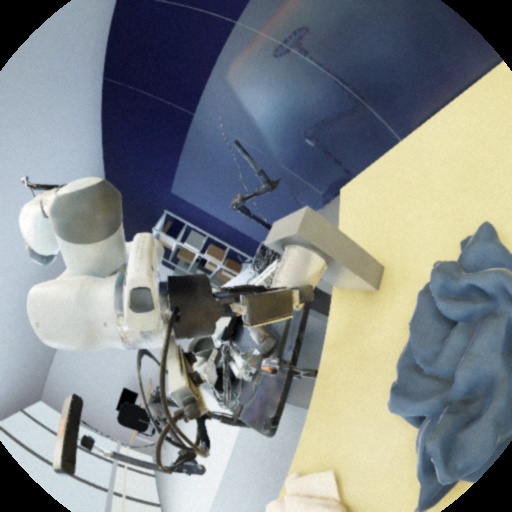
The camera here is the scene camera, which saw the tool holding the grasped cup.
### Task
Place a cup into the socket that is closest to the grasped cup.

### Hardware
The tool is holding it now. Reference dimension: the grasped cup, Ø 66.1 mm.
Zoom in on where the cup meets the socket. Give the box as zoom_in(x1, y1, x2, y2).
zoom_in(260, 210, 360, 310)
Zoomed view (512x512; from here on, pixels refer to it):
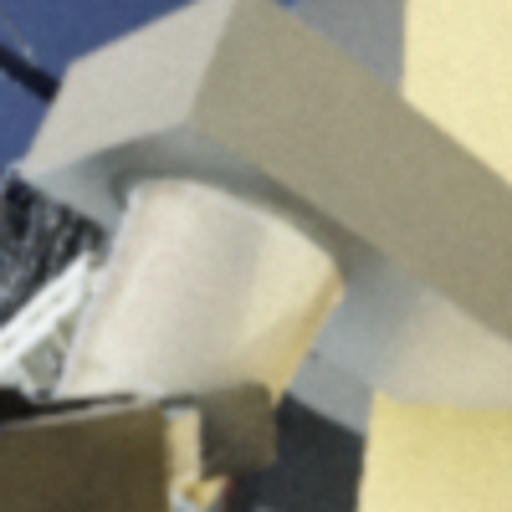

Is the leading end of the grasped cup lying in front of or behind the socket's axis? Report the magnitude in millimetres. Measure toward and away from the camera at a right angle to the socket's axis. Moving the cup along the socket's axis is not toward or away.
Hard to tell from this view: somewhere between 17.0 mm in front and 3.0 mm behind. I'd look again from closer, or from another side.

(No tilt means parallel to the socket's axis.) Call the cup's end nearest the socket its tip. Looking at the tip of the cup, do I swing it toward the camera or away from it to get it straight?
Toward
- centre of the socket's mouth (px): (228, 232)
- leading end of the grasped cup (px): (237, 245)
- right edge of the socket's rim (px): (336, 276)
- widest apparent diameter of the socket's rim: 232 px
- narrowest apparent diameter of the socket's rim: 75 px
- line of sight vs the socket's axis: 71.0°
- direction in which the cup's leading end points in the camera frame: [0.49, -0.83, 0.27]
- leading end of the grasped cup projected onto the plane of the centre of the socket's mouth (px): (244, 227)
